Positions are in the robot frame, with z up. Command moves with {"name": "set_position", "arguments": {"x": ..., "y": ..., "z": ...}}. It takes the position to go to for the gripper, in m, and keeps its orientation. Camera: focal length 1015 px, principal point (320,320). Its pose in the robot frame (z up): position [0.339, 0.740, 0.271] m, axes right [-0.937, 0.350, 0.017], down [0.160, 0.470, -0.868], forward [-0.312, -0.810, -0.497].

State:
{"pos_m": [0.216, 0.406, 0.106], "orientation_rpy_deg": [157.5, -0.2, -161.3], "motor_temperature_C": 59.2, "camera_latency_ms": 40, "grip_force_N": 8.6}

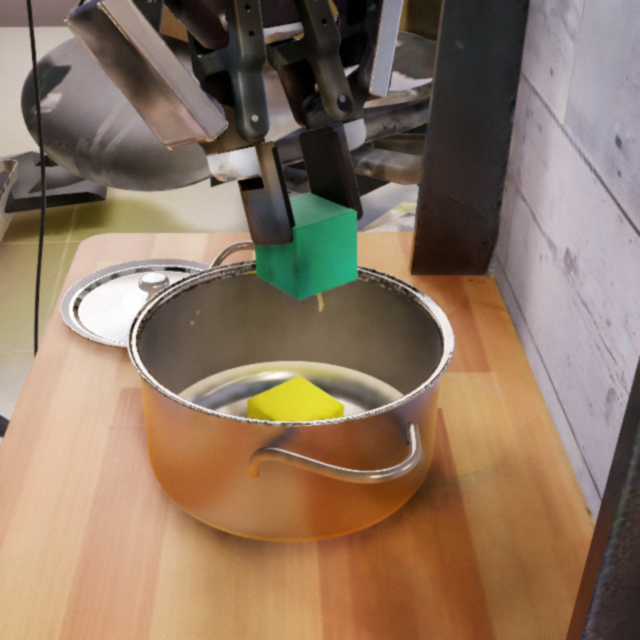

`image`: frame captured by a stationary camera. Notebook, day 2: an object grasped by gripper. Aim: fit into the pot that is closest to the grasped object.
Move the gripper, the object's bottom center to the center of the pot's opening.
{"name": "set_position", "arguments": {"x": 0.223, "y": 0.409, "z": 0.085}}
